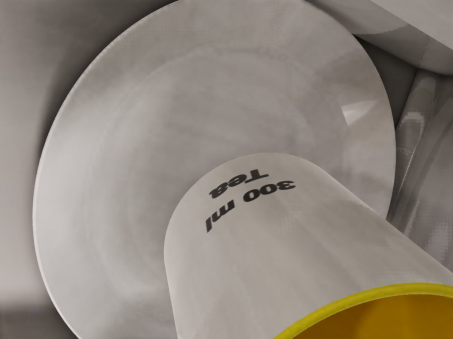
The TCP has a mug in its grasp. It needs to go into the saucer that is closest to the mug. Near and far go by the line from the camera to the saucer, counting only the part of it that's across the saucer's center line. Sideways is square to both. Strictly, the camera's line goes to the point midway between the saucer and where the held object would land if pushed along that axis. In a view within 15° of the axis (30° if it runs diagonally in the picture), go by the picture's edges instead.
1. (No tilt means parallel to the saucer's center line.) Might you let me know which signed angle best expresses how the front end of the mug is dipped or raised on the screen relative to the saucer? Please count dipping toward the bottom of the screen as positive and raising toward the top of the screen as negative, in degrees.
-12°

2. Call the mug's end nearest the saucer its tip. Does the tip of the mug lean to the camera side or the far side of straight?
It leans to the far side, by 9°.

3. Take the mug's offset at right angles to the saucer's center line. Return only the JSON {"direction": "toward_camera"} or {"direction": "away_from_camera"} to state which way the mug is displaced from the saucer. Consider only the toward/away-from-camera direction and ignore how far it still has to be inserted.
{"direction": "toward_camera"}

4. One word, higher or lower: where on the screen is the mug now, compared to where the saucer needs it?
lower

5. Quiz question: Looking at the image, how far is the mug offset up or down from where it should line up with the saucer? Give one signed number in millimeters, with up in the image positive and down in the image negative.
-12.6 mm

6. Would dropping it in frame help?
No
